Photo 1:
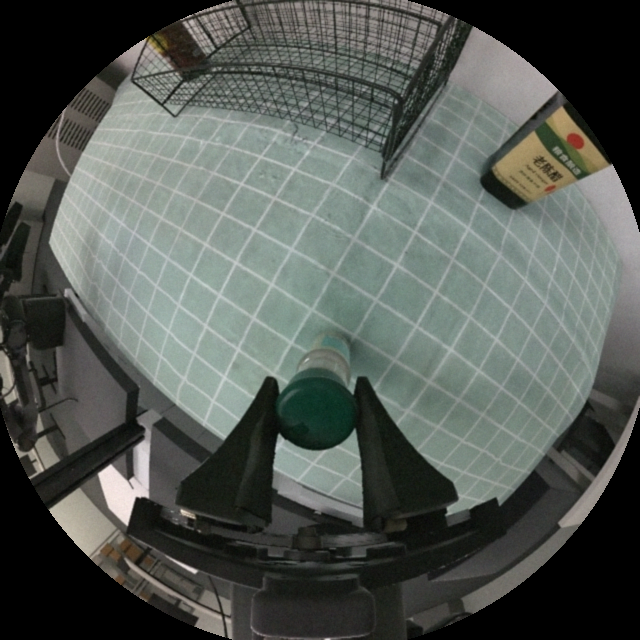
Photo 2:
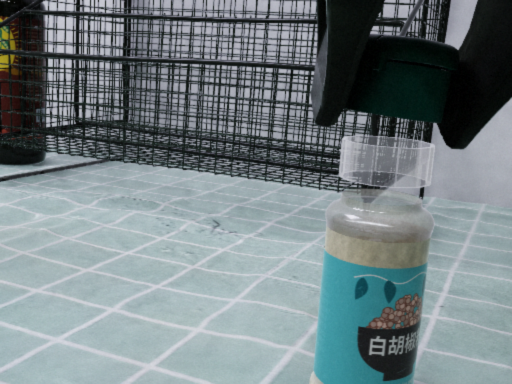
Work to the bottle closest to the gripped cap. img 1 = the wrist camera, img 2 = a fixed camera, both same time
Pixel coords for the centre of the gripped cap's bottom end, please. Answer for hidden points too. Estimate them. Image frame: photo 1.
[316, 397]

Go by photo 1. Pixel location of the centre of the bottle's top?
[318, 390]

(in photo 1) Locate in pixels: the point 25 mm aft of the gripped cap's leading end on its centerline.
[314, 422]

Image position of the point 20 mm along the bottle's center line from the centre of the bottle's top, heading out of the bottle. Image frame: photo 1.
[313, 407]

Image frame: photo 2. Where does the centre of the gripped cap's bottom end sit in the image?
[390, 115]

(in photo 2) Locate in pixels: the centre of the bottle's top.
[387, 141]

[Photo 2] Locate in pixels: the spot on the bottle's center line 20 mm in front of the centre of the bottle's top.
[394, 81]

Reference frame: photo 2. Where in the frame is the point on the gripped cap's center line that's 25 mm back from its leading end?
[404, 39]

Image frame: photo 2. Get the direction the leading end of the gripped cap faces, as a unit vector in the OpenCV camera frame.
[-0.15, 0.97, 0.18]

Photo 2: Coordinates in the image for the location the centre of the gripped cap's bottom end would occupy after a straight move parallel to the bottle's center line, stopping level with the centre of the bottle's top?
[387, 141]

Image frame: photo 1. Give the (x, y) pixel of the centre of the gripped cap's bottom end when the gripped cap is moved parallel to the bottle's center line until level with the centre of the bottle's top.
[318, 391]

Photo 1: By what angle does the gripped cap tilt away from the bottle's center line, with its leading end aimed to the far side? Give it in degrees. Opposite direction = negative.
2

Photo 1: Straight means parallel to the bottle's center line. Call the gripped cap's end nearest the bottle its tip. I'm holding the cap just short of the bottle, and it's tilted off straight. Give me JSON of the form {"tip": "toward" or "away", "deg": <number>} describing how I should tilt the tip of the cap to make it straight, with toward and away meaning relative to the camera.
{"tip": "toward", "deg": 2}

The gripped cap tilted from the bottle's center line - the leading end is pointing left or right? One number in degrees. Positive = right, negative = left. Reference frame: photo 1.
-5

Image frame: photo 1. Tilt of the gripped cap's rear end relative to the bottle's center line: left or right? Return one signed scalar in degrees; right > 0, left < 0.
5

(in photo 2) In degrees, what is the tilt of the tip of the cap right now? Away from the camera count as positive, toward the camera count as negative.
-2°
